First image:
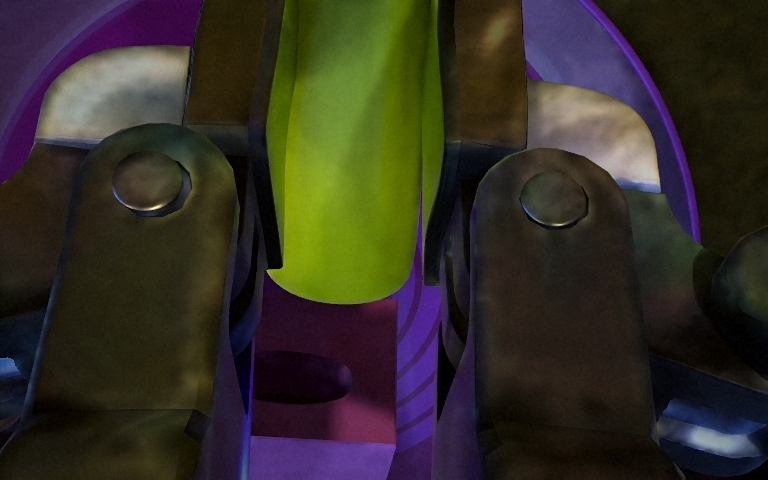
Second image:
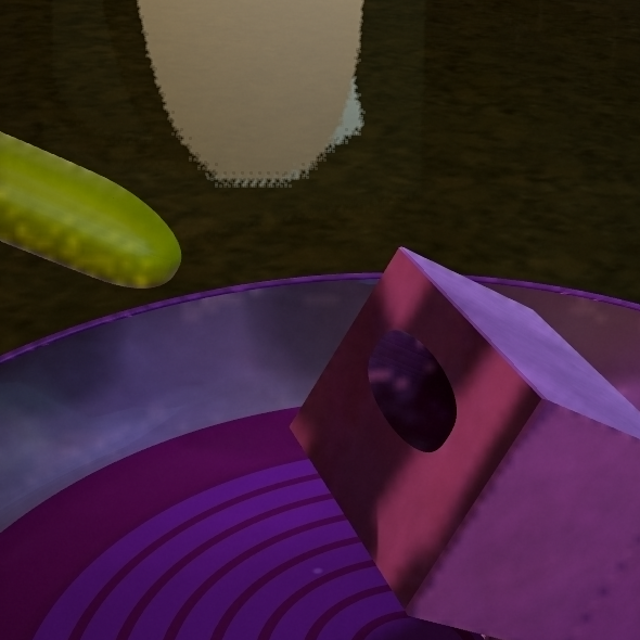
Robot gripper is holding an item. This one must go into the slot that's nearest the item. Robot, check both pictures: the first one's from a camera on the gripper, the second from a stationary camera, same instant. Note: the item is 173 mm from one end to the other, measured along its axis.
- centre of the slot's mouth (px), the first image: [287, 376]
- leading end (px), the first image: [335, 295]
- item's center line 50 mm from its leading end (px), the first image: [356, 75]
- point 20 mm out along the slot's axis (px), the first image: [289, 326]
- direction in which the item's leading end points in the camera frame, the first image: [-0.09, 0.58, 0.81]
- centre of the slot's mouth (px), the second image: [410, 388]
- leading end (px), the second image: [174, 255]
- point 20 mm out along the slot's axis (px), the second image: [288, 340]
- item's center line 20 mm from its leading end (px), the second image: [17, 191]
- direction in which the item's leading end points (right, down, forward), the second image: [0.70, 0.32, 0.64]
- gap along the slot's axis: 35.5 mm
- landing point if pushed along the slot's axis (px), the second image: [398, 349]
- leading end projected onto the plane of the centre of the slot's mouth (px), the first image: [324, 390]
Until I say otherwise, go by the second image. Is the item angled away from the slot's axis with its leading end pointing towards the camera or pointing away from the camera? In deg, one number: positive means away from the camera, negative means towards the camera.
0
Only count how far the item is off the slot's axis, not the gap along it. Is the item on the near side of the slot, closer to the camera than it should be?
No
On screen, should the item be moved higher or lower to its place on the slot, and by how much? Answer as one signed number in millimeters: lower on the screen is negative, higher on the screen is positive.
-4.5 mm
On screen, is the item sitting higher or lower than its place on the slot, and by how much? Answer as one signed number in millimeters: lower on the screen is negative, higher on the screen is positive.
+4.5 mm
